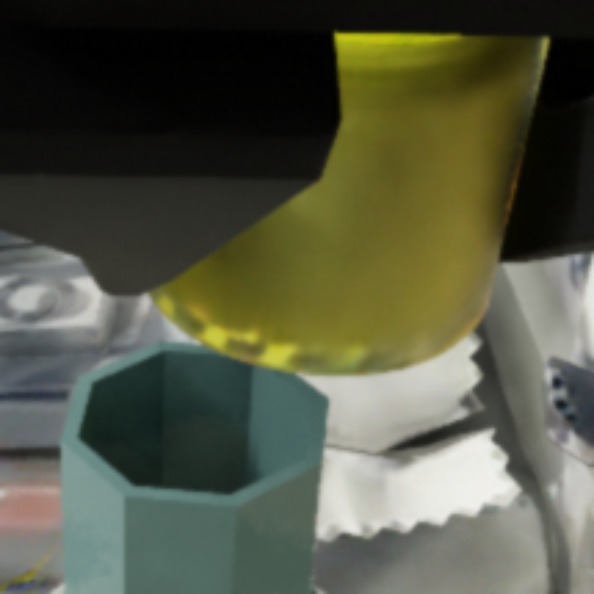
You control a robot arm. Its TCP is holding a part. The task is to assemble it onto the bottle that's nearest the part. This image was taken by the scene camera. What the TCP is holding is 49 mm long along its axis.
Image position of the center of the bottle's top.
[196, 419]
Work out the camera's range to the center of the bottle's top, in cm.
16.1 cm
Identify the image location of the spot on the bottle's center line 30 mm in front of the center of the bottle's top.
[207, 100]
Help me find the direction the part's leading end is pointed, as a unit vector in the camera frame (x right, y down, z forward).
[-0.03, 0.75, 0.66]
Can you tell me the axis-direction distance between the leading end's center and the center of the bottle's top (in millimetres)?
13.9 mm
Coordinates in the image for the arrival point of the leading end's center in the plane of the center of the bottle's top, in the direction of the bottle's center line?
[296, 416]
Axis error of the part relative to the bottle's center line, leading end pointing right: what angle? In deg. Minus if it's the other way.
-4
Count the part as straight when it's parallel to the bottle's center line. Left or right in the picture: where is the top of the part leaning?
Right
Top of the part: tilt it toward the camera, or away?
Toward
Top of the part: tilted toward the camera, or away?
Away
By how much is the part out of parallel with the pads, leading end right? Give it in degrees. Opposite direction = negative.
1
